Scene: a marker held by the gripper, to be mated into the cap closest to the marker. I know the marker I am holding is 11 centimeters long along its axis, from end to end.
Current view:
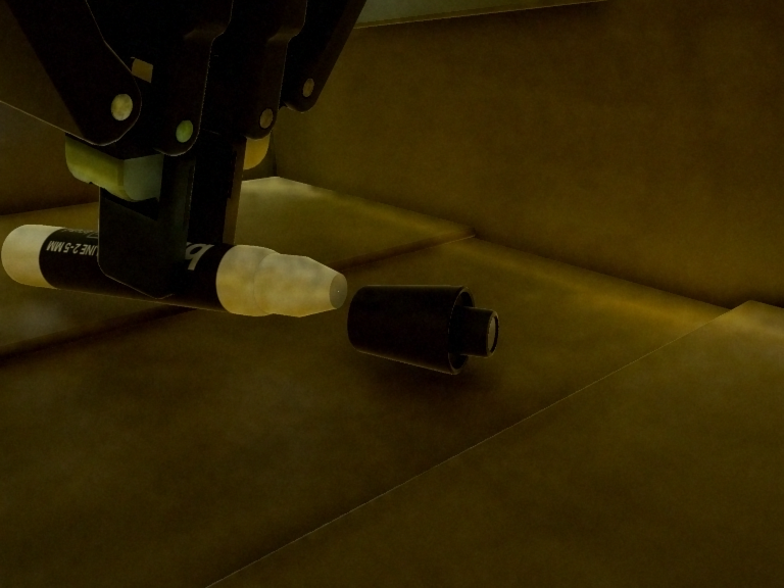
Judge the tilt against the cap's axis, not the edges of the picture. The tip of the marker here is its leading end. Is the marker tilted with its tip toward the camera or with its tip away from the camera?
It's tilted 2° with its tip toward the camera.
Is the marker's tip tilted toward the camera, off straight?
Yes.
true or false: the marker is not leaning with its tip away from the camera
true
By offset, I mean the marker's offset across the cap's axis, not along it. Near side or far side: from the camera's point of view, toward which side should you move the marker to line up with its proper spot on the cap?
Far side
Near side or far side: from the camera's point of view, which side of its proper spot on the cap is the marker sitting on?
Near side
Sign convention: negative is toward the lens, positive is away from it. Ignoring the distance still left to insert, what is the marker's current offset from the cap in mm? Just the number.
-2.2
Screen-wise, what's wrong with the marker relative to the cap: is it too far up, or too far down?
It's too far up on the screen.
